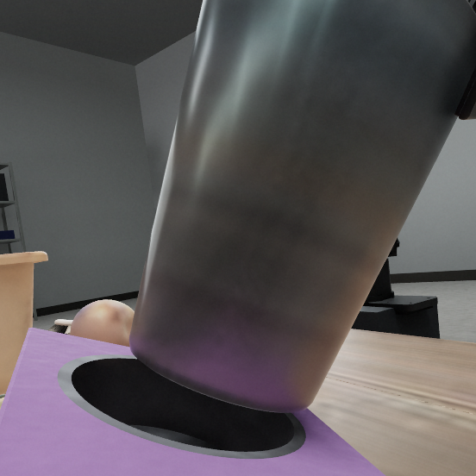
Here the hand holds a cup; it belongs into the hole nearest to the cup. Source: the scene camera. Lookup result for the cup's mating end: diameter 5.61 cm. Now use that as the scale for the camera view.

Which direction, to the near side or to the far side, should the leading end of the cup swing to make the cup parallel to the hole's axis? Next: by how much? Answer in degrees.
far side, 2 deg
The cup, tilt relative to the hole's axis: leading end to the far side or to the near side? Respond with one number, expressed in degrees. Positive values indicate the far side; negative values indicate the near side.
-2
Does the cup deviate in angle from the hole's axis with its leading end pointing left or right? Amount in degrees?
left, 2 deg
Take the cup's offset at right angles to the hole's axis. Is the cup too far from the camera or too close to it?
Too far from the camera, by 4.6 mm.
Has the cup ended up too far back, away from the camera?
Yes
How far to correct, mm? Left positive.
6.2 mm
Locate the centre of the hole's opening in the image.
(188, 397)
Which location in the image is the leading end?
(219, 376)
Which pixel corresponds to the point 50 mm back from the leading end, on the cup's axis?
(282, 202)
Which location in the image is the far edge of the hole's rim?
(199, 370)
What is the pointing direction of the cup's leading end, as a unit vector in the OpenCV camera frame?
[-0.34, 0.94, -0.01]
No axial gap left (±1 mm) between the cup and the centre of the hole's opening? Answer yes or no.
no
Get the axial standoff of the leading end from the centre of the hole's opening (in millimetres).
6.3 mm
